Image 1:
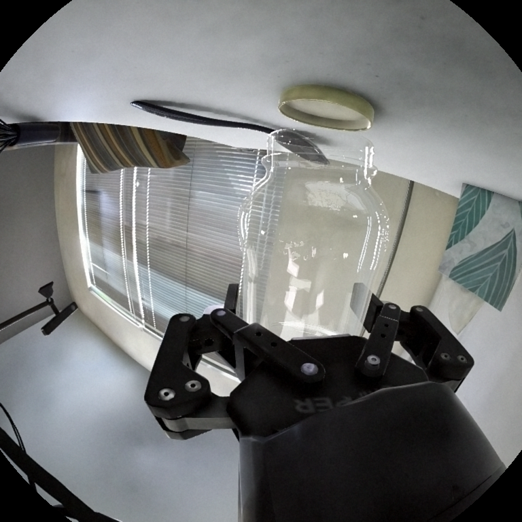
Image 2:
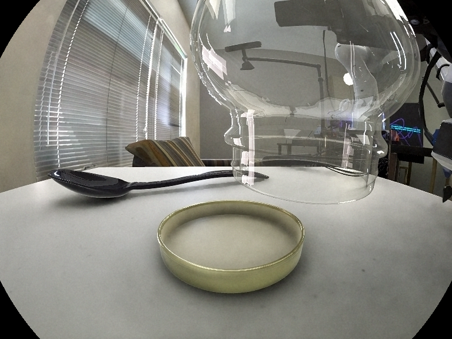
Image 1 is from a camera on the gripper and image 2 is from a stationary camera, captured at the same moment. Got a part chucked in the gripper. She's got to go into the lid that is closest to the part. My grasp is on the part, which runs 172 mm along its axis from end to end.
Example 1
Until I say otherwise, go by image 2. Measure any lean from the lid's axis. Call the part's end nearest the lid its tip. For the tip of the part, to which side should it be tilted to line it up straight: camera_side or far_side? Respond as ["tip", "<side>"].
["tip", "camera_side"]
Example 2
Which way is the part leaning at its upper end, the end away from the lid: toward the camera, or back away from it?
Toward the camera
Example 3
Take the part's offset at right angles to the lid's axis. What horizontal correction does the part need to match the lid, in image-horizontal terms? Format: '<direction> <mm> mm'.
left 30.4 mm
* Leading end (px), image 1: [320, 139]
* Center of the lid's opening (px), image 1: [325, 117]
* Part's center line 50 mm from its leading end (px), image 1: [315, 226]
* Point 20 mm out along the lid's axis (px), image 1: [321, 143]
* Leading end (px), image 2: [303, 174]
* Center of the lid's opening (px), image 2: [231, 223]
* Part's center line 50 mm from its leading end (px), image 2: [303, 52]
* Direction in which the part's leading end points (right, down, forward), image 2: [0.02, 0.96, 0.26]
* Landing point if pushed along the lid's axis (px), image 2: [298, 225]
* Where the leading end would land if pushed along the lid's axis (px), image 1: [326, 102]
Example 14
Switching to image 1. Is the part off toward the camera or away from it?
toward
